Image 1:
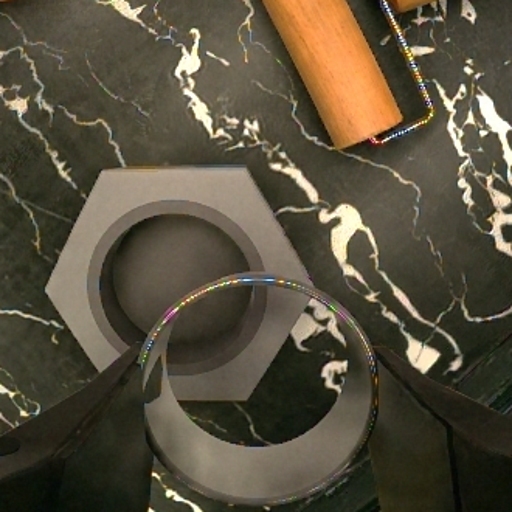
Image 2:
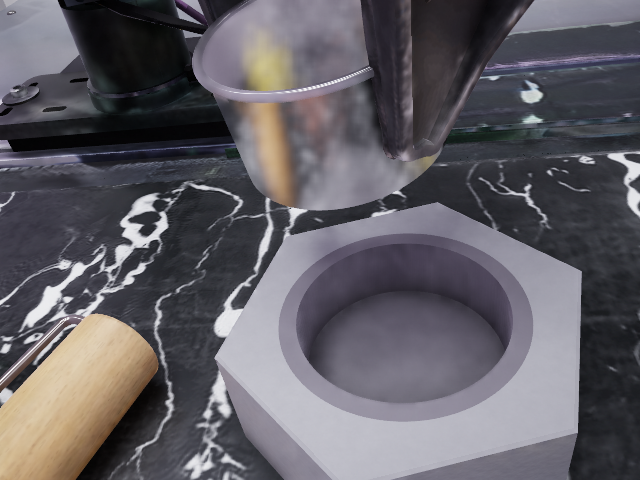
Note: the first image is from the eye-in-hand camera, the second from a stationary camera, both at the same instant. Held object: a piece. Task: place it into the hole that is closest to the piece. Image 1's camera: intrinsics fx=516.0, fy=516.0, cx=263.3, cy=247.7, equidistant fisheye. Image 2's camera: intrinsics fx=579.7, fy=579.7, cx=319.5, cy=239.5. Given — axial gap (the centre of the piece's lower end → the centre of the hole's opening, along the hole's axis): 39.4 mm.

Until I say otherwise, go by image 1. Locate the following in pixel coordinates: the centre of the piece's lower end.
[256, 363]
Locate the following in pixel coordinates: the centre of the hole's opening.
[175, 291]
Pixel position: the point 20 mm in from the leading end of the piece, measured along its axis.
[257, 382]
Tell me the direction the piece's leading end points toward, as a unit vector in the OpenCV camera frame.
[-0.02, -0.03, 1.00]
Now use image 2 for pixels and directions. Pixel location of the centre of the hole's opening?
[401, 312]
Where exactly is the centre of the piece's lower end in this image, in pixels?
[344, 138]
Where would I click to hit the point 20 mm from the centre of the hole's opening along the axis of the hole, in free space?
[397, 258]
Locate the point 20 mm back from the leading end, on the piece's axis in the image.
[327, 75]
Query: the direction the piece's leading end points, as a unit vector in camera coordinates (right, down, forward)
[0.25, 0.68, 0.69]
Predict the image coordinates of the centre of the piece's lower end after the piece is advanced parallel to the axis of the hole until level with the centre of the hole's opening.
[358, 246]
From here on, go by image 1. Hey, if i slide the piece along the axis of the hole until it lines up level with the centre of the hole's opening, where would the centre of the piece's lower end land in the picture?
[254, 322]
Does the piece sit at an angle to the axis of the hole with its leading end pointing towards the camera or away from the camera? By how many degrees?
9° away
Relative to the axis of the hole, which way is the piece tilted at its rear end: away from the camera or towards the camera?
Towards
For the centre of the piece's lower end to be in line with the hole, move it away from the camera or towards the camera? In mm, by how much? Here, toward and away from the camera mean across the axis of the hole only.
5.4 mm towards
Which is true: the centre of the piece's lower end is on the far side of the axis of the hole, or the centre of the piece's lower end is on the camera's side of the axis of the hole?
Far side
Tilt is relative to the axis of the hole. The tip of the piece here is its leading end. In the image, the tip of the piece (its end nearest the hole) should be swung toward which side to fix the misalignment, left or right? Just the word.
left
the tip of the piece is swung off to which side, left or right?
right
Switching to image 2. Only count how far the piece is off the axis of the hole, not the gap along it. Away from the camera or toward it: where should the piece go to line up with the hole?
Toward it
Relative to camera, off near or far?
Far
